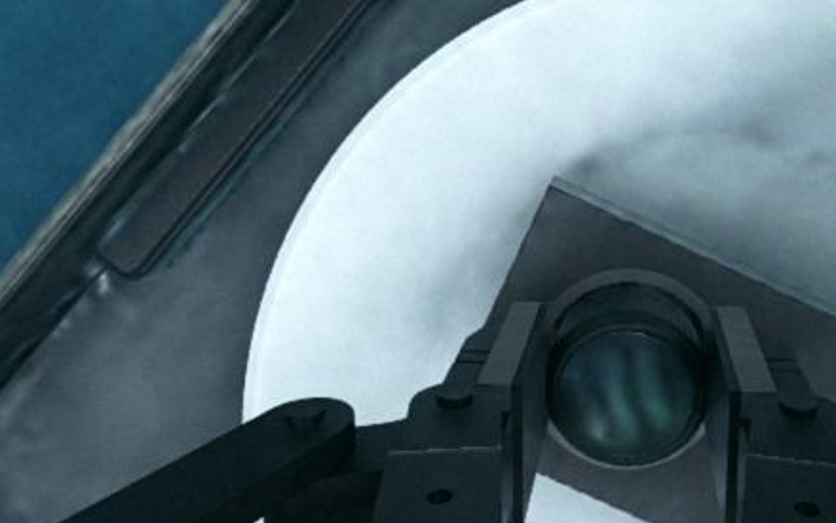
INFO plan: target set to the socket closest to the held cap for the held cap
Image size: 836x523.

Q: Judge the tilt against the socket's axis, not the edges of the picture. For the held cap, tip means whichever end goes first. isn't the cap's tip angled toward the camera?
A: yes
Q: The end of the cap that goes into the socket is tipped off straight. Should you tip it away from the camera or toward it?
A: away
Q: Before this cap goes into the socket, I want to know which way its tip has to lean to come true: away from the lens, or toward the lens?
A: Away from the lens
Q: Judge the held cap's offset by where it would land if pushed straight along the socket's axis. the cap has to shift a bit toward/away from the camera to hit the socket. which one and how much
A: away, 3.2 mm
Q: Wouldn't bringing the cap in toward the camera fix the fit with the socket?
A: No
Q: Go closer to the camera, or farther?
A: Farther.
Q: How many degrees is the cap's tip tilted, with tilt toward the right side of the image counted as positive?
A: 6°
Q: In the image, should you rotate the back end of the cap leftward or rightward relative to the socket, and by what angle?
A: Rightward, 6°
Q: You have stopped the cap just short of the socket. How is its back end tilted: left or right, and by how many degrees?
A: Left, 6°
